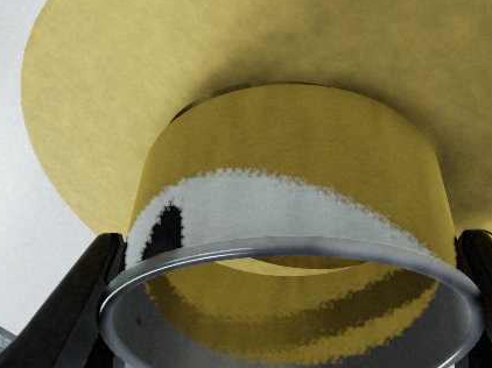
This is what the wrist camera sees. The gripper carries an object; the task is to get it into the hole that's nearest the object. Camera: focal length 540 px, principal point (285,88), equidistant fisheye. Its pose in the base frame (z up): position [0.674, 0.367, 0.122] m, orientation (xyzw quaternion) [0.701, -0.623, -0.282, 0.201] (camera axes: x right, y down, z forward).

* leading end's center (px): (291,200)
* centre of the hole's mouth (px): (295,193)
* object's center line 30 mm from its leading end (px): (291,324)
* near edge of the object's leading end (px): (310,84)
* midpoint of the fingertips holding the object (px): (291,257)
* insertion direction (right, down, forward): [0.14, -0.63, 0.76]
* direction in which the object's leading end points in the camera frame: [0.00, -0.63, 0.77]
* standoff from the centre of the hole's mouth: 5.4 mm
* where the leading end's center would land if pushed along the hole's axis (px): (294,182)
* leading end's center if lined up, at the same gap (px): (292,211)
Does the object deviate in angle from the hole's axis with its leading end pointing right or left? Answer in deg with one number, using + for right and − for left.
-8
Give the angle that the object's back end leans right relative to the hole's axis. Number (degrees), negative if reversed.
8
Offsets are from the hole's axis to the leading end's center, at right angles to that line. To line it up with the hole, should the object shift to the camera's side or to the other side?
the other side
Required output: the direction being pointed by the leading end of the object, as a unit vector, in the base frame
[-0.02, 0.14, -0.99]
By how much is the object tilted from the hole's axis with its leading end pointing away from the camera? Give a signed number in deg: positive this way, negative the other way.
1
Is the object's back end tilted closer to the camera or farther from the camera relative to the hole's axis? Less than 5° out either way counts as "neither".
neither
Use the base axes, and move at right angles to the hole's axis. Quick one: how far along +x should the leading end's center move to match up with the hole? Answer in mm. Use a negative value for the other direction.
-3.9
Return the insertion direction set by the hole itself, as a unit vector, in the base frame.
[0.00, 0.00, -1.00]
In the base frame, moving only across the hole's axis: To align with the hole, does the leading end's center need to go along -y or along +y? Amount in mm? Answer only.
-y, 0.5 mm
